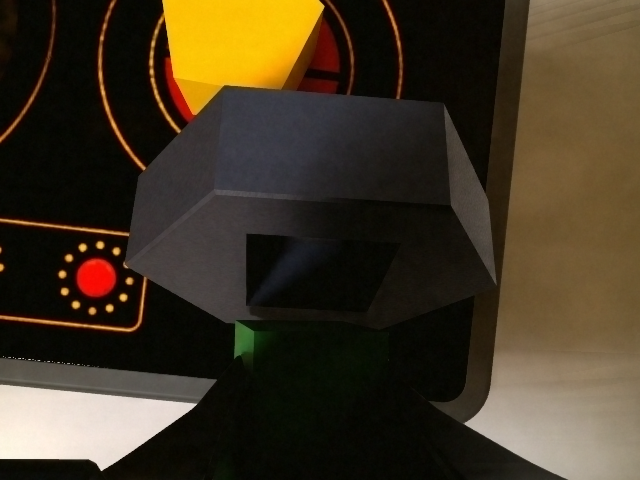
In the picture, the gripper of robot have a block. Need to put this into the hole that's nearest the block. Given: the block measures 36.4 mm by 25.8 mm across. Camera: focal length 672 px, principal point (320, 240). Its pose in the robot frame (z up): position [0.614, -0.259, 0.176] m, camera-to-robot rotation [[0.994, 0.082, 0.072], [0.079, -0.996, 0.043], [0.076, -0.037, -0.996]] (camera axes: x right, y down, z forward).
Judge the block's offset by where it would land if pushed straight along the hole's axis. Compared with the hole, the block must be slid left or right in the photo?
Right

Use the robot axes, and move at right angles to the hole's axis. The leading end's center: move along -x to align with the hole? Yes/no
no

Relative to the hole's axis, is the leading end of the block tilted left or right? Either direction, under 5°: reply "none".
none

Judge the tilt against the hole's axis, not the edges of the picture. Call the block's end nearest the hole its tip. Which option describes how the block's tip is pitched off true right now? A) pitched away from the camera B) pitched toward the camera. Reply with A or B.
B

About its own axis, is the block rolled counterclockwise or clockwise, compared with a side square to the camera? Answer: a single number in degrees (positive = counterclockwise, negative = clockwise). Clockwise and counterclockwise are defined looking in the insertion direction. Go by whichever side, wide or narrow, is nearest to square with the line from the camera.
-11

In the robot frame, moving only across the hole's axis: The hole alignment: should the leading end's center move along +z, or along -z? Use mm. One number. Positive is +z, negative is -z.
4

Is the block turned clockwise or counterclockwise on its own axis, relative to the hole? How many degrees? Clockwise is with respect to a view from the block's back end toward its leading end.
clockwise, 7°

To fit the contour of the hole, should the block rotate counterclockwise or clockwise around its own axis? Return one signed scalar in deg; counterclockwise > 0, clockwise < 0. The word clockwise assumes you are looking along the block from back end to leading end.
7

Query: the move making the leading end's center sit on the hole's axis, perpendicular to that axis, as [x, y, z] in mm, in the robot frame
[1.6, 1.7, 3.9]

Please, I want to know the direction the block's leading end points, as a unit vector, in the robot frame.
[-0.06, 1.00, -0.03]

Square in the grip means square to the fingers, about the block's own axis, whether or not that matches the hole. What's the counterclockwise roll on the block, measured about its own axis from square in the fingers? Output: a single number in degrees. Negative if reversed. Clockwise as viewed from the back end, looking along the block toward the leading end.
-9

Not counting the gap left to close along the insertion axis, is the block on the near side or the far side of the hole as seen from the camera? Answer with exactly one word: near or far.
far

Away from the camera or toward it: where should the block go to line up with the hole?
Toward it

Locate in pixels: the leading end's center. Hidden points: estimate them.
(304, 325)

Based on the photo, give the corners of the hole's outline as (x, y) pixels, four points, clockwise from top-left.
(246, 233), (401, 243), (366, 312), (246, 305)

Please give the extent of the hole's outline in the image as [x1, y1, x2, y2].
[246, 233, 401, 312]

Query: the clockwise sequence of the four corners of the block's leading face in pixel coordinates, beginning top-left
(235, 319), (341, 321), (389, 331), (253, 330)

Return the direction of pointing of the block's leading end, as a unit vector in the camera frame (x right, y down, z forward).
[0.02, -1.00, 0.07]

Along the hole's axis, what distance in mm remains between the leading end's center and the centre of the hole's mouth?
9 mm

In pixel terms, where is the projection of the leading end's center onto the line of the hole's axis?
(313, 319)

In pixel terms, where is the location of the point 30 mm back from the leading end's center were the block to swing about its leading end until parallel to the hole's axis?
(299, 473)

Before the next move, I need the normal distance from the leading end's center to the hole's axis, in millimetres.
5 mm
